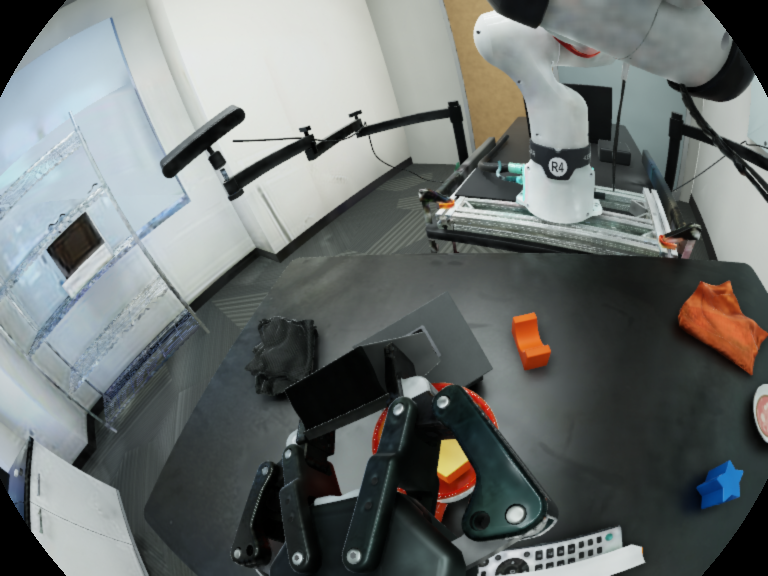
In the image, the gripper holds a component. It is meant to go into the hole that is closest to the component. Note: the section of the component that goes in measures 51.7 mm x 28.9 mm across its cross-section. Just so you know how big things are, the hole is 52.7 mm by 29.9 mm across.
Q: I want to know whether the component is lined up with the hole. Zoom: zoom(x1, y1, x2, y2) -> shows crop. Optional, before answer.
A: zoom(250, 250, 490, 490)
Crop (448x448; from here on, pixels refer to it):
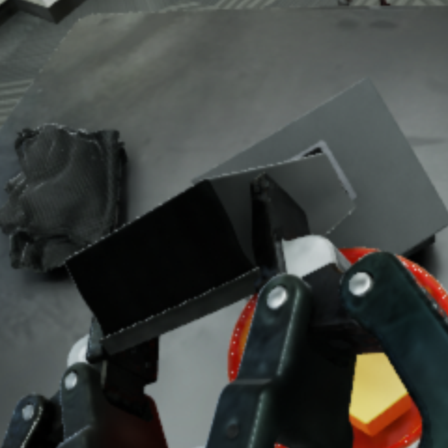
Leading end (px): [293, 206]
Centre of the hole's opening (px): [289, 198]
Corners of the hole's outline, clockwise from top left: [228, 198], [320, 145], [350, 197], [258, 249]
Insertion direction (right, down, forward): [0.11, 0.15, 0.98]
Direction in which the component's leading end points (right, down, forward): [0.35, 0.09, 0.93]
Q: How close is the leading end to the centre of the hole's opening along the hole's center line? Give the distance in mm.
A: Hard to tell when looking along the axis: about 9 to 37 mm. A side view would help.
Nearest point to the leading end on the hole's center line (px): [287, 201]
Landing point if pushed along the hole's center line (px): [294, 202]
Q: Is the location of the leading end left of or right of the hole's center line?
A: Right
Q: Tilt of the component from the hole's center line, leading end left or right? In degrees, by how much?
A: Right, 14 deg
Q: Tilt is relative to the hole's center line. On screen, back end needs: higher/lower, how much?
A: Higher, 3°
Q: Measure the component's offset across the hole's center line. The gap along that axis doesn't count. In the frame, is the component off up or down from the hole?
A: down
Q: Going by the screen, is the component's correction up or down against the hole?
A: The correction is up on the screen.
